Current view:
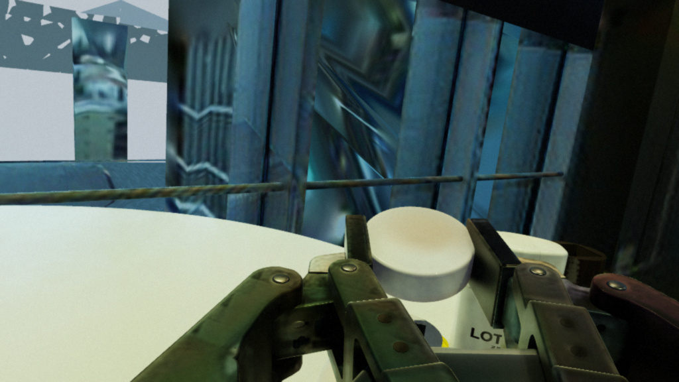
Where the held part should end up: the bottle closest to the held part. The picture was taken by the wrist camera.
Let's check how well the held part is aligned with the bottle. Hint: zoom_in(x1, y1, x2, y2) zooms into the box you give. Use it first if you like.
zoom_in(250, 152, 480, 382)
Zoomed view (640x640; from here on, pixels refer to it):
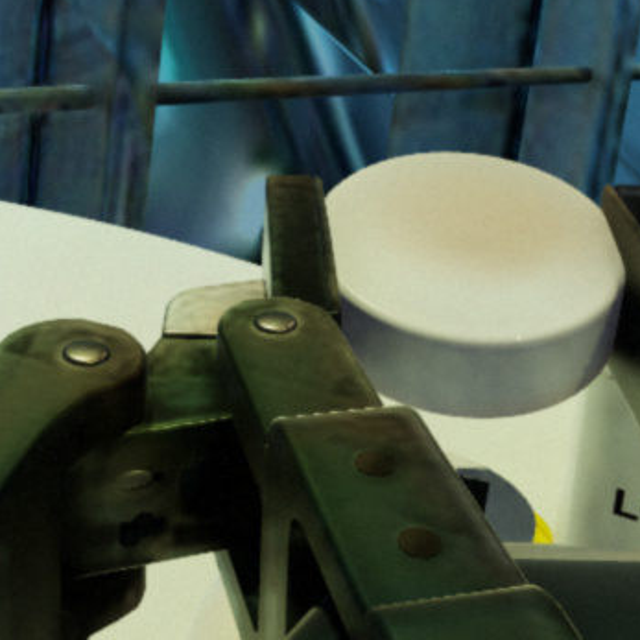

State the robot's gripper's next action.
Swing the held part's top 21 degrees farther from the camera, pivoting on its bottom. Move the held part 3.5 mm left. Then guide it straight on.
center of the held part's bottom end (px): (458, 310)
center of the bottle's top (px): (406, 498)
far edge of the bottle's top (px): (415, 443)
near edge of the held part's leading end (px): (446, 419)
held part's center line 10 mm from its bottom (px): (465, 250)
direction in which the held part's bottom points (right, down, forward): [-0.01, 0.85, 0.53]
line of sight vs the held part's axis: 50 degrees
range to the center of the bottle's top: 18.3 cm
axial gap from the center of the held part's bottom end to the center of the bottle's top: 27.7 mm
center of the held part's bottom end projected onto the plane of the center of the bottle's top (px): (432, 502)
